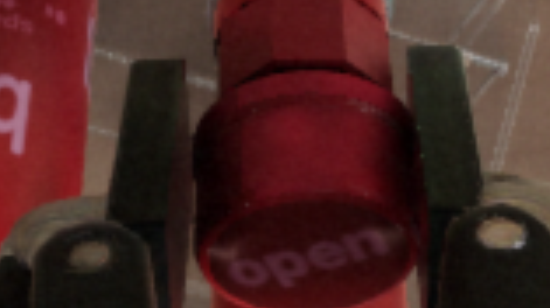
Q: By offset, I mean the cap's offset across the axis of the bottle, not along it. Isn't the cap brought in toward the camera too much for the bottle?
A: No
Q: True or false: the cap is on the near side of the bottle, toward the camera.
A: False
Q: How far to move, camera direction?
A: 1.8 mm toward the camera.
